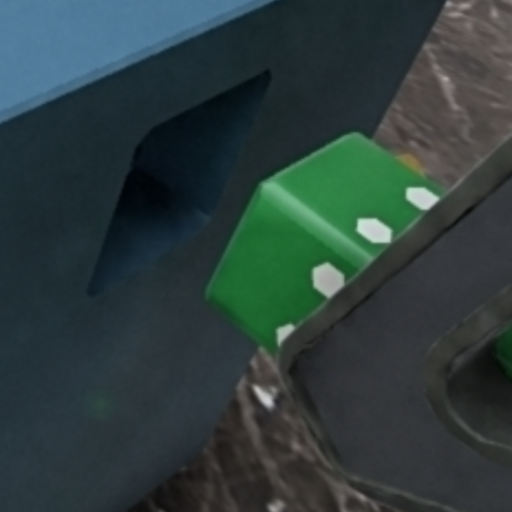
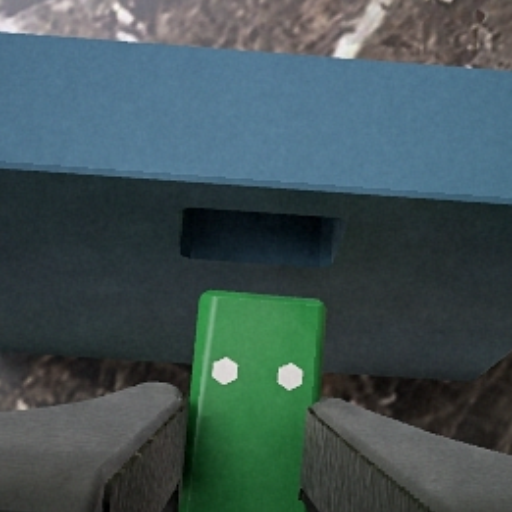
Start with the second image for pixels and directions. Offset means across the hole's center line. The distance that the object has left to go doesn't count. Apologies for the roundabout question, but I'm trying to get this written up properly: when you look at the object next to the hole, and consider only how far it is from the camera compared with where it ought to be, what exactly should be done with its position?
Move it farther from the camera

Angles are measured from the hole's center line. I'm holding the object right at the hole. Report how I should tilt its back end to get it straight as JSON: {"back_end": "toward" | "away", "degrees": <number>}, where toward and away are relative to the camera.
{"back_end": "toward", "degrees": 2}

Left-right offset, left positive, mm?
-0.7 mm

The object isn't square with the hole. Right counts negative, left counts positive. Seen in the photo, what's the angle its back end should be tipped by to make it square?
-2°
